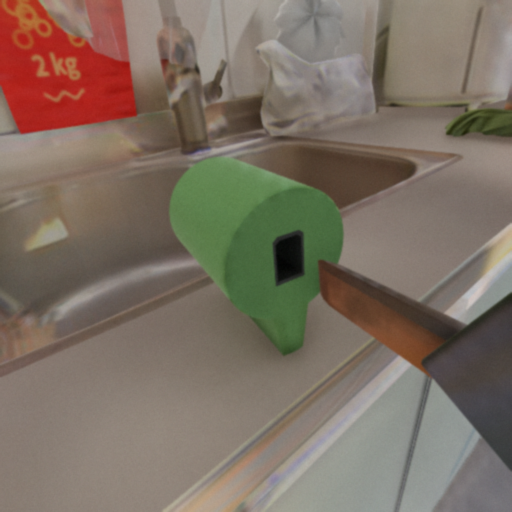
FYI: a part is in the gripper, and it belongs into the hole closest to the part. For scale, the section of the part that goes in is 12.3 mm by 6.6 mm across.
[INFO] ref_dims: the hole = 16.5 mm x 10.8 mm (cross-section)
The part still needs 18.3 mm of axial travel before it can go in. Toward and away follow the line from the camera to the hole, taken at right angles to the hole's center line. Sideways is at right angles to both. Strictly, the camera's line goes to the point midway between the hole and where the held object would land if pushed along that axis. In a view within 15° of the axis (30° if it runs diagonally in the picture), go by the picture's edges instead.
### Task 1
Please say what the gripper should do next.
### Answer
Tilt the part's tail end 3° down in the image and 5° farther from the camera, pivoting on its leading end. Move the part 2.7 mm farther from the camera. Then slide it straight in.

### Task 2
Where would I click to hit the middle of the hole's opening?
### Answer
(289, 258)

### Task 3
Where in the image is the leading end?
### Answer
(318, 275)

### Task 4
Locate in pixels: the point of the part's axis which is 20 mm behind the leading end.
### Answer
(366, 302)

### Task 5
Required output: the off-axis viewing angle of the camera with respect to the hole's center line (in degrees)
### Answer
43

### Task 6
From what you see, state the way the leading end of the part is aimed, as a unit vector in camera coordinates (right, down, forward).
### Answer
[-0.46, -0.31, 0.83]

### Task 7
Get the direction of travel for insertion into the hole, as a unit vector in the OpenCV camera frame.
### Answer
[-0.48, -0.39, 0.78]

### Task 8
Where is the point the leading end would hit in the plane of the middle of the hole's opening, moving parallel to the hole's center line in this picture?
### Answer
(286, 252)

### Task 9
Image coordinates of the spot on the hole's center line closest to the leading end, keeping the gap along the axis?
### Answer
(321, 280)
